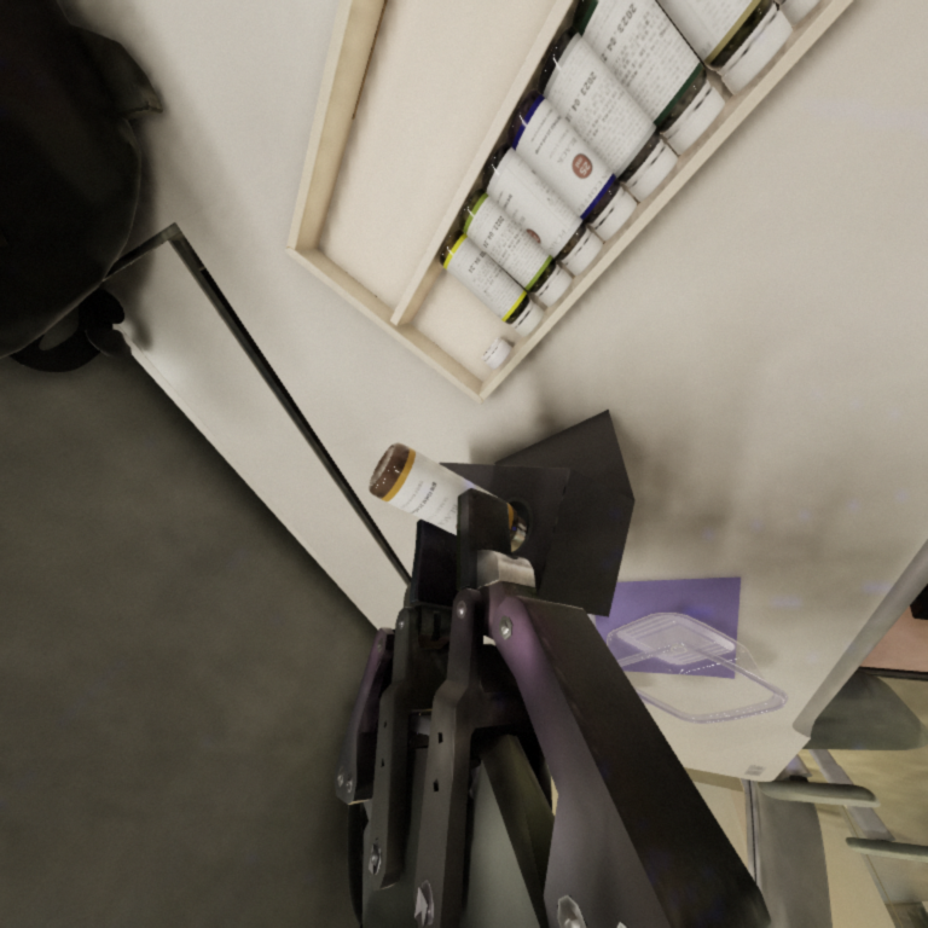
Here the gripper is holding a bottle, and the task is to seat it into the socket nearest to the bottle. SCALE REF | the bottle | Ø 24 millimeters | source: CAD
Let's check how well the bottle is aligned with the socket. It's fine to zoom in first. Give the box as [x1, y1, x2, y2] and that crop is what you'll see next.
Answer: [250, 340, 600, 690]
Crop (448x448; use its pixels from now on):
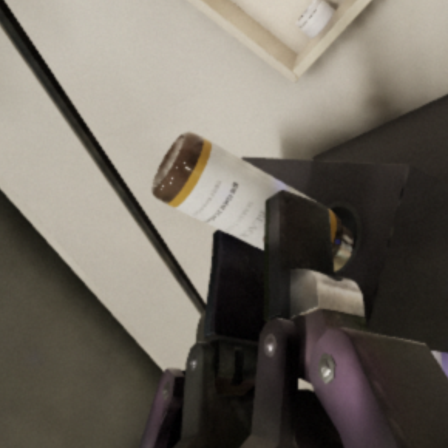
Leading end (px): [336, 249]
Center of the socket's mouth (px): [334, 236]
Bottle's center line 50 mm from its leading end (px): [226, 191]
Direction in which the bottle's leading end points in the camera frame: [0.79, 0.47, 0.39]
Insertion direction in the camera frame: [0.81, 0.33, 0.49]
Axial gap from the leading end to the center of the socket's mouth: 11.9 mm
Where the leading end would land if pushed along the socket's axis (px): [358, 255]
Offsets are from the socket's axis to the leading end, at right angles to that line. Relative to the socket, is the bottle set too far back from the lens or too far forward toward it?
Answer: Too far forward toward the lens, 16.8 mm.
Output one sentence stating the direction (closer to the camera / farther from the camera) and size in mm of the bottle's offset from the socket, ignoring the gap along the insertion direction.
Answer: The bottle is 16.8 mm closer to the camera.
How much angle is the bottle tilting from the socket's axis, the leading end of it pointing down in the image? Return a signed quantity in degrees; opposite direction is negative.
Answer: +9
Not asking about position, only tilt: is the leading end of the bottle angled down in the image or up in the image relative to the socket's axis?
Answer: Down
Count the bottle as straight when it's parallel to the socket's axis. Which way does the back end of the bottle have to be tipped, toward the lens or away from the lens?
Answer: Toward the lens
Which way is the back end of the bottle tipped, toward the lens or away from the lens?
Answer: Away from the lens
